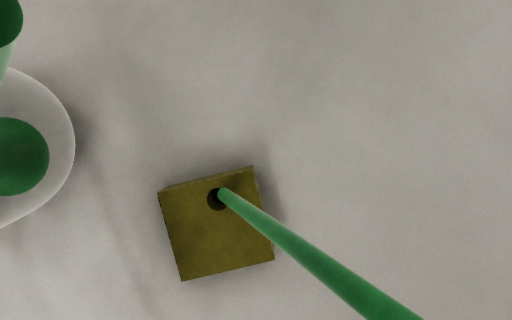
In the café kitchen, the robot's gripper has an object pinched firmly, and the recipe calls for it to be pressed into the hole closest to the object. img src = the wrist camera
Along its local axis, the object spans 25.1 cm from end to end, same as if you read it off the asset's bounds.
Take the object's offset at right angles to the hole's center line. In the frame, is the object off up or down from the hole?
up

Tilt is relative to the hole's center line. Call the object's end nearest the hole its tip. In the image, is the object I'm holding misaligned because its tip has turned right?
No

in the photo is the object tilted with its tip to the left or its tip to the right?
left

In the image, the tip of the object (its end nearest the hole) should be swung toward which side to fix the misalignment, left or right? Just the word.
right

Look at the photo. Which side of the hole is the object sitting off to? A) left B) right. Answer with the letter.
B

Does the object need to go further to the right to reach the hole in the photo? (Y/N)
N
